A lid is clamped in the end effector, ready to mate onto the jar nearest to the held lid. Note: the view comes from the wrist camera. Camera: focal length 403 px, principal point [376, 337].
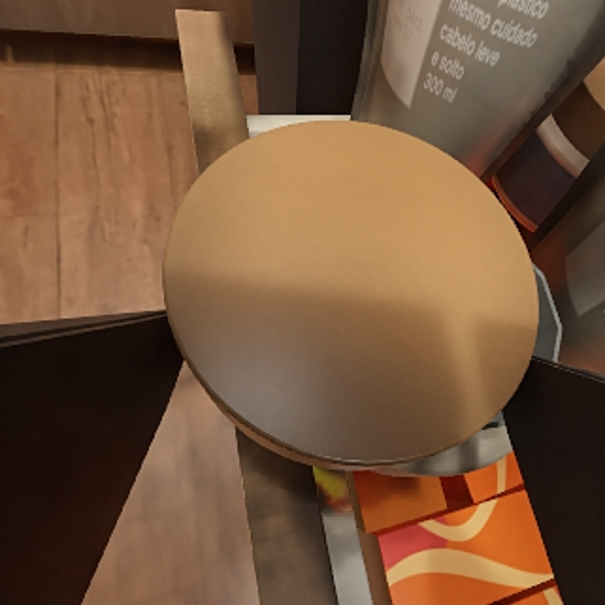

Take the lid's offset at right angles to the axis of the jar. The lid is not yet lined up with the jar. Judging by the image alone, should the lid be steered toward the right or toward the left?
Toward the right
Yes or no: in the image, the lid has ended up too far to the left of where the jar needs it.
Yes
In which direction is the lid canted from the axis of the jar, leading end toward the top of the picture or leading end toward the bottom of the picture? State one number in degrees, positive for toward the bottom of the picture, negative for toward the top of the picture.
0
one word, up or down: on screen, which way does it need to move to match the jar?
up
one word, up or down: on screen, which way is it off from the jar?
down
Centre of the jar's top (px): [455, 311]
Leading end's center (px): [353, 305]
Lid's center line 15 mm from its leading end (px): [365, 277]
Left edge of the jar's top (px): [336, 301]
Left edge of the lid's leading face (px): [184, 289]
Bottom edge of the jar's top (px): [464, 434]
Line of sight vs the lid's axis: 25°
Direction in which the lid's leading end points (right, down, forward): [-0.23, 0.32, 0.92]
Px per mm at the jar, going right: 3.2
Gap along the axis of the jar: 11 mm
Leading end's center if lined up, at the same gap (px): [471, 296]
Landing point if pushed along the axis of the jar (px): [347, 321]
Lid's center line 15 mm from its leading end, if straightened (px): [365, 277]
